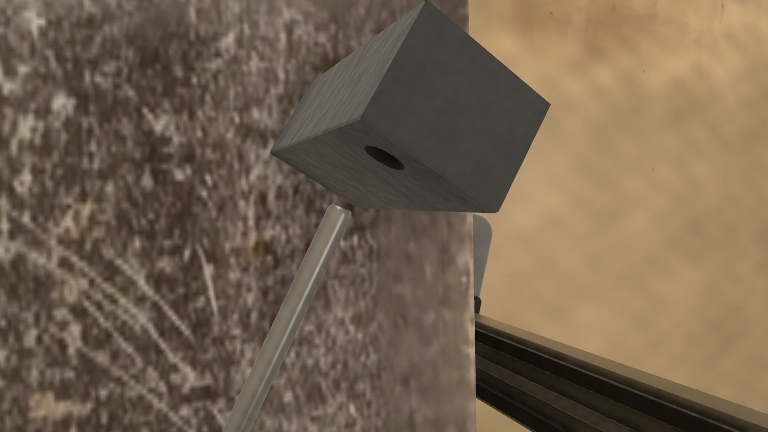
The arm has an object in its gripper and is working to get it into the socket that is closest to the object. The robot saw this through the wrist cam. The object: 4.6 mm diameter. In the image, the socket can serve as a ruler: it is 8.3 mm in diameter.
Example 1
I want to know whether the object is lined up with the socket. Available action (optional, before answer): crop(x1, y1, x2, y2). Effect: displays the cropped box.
crop(210, 70, 480, 340)
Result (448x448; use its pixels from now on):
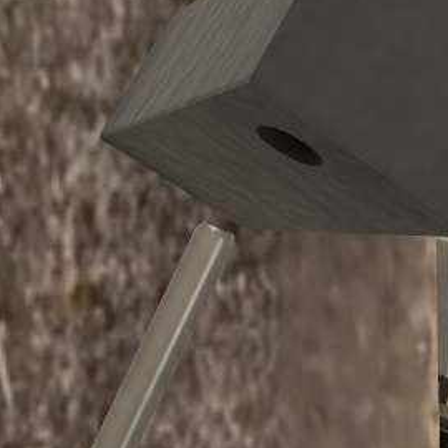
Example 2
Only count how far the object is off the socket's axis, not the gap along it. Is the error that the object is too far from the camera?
Yes
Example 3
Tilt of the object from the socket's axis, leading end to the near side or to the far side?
Near side
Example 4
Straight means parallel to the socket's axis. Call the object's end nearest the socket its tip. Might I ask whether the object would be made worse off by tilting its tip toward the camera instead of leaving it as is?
Yes
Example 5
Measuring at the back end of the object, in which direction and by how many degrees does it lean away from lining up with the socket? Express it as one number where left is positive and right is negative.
-3°
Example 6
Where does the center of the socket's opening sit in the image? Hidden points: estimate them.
(289,146)
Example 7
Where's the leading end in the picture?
(219,227)
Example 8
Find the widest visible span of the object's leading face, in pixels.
42 px
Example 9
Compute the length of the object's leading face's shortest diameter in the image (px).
3 px
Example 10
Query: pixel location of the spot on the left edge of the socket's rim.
(255,127)
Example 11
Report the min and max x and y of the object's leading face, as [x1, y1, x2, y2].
[200, 218, 238, 236]
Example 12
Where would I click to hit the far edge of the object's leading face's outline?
(219,226)
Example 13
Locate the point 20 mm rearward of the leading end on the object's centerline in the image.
(141,392)
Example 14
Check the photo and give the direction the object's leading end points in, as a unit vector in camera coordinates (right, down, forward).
[0.43, -0.90, -0.05]
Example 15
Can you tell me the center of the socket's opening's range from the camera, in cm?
9.6 cm
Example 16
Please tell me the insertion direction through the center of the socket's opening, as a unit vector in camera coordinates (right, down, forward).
[0.46, -0.87, 0.18]
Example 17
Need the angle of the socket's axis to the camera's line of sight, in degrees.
74°
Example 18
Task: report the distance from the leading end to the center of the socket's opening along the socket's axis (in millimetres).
11 mm
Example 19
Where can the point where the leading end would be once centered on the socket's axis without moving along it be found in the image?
(241,234)
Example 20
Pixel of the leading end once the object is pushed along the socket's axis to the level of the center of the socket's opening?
(266,141)
